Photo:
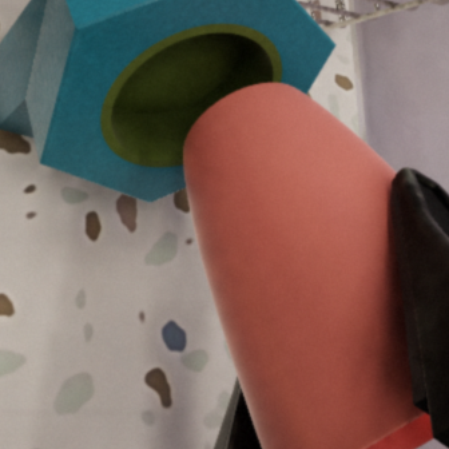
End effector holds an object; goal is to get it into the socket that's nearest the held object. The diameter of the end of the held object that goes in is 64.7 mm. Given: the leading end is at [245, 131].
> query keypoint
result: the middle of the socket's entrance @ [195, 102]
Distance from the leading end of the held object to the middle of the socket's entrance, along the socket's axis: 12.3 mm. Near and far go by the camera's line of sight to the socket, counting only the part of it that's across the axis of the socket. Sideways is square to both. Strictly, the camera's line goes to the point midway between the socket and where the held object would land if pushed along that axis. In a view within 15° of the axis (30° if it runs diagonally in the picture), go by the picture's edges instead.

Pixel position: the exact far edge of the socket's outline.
[221, 144]
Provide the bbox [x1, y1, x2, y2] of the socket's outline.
[111, 33, 273, 160]
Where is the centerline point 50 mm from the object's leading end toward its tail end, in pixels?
[310, 242]
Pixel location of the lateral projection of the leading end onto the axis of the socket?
[208, 125]
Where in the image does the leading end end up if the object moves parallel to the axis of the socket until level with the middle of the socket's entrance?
[232, 109]
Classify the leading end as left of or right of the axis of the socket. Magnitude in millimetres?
Right, 11.0 mm
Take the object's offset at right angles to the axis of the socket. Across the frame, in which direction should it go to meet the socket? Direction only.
left
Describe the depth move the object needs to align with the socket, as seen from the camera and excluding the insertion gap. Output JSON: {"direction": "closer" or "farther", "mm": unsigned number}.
{"direction": "closer", "mm": 14.7}
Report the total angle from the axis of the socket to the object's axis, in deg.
0.2°
